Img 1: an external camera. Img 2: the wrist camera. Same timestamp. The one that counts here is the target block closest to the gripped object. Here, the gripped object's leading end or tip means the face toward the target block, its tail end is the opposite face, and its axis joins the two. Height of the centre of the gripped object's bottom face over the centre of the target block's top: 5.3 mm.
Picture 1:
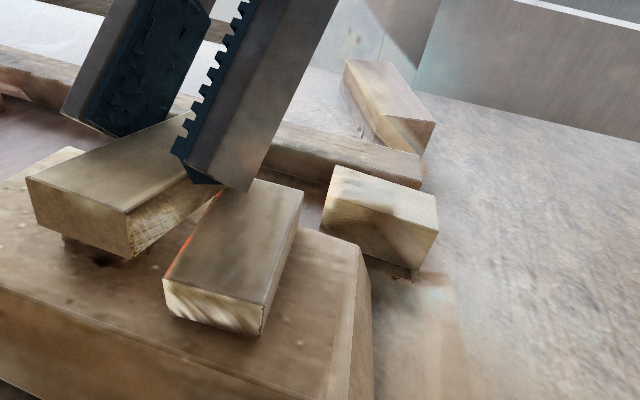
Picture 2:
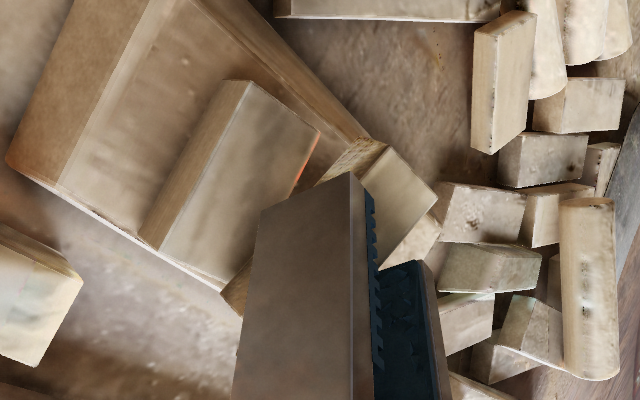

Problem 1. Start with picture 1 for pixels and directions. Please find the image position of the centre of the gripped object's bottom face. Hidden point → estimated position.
[168, 190]
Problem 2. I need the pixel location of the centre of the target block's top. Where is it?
[244, 227]
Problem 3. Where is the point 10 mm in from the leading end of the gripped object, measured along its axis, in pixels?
[167, 157]
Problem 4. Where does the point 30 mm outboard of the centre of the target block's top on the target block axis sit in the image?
[249, 129]
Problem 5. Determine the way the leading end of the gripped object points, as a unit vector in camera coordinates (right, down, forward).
[-0.19, 0.81, 0.55]
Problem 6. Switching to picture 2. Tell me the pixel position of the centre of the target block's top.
[246, 188]
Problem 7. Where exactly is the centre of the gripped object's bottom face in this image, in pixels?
[318, 234]
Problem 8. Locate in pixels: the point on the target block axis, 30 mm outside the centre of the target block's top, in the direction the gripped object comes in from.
[320, 218]
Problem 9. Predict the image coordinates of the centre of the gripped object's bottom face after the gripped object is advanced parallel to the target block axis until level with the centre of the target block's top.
[306, 229]
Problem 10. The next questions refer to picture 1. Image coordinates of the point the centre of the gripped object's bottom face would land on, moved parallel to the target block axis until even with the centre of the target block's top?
[170, 205]
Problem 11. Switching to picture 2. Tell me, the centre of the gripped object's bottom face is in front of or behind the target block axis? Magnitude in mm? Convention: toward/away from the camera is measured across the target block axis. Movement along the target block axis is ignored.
21 mm behind
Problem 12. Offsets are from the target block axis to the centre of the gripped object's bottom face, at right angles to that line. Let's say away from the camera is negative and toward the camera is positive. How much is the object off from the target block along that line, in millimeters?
-21 mm
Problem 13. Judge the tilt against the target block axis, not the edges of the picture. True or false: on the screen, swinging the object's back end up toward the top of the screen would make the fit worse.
False
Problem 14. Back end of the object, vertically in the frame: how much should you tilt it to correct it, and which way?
6°, up
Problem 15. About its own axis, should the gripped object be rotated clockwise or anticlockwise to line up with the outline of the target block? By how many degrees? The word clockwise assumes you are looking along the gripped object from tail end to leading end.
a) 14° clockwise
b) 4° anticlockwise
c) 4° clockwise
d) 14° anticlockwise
d
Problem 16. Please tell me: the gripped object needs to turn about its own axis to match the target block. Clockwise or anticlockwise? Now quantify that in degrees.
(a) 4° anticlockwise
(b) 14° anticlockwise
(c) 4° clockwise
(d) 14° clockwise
b
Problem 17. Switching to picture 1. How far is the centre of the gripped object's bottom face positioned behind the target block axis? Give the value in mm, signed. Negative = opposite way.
10
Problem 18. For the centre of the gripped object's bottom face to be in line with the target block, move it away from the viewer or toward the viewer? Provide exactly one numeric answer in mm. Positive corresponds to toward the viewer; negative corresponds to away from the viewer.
10
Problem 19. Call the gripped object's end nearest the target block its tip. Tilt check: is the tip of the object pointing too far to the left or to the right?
left
